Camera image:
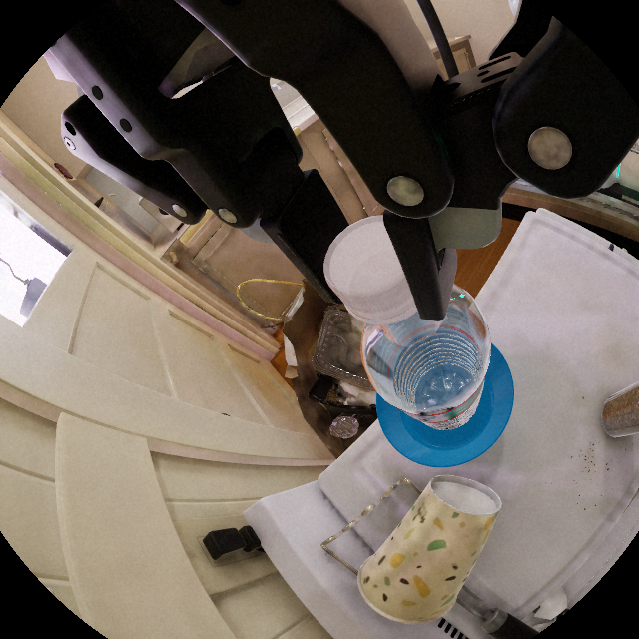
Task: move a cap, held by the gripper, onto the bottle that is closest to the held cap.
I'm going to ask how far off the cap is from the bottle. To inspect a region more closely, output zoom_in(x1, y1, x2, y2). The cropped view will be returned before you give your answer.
zoom_in(300, 220, 460, 380)
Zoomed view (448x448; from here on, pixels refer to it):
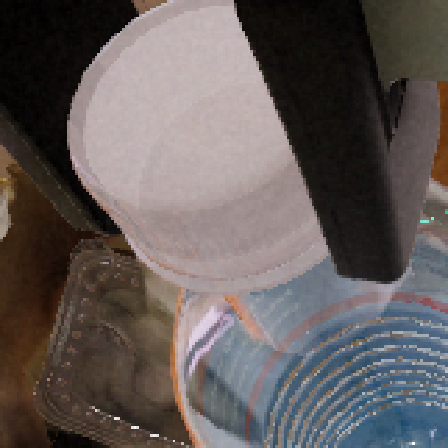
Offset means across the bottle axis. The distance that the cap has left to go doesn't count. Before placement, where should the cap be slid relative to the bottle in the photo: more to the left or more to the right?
It should be slid more to the right.
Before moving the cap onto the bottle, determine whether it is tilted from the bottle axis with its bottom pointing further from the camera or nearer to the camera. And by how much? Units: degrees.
1.8° further
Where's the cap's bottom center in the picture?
(241, 171)
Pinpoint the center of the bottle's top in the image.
(285, 197)
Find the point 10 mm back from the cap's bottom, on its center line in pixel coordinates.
(209, 117)
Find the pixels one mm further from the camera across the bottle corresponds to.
7.3
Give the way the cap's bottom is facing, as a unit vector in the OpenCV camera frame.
[0.50, 0.41, 0.77]
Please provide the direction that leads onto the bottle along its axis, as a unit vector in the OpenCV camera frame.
[0.49, 0.44, 0.76]
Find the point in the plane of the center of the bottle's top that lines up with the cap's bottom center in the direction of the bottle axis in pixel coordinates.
(259, 205)
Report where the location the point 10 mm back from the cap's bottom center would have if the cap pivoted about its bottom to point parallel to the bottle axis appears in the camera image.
(210, 114)
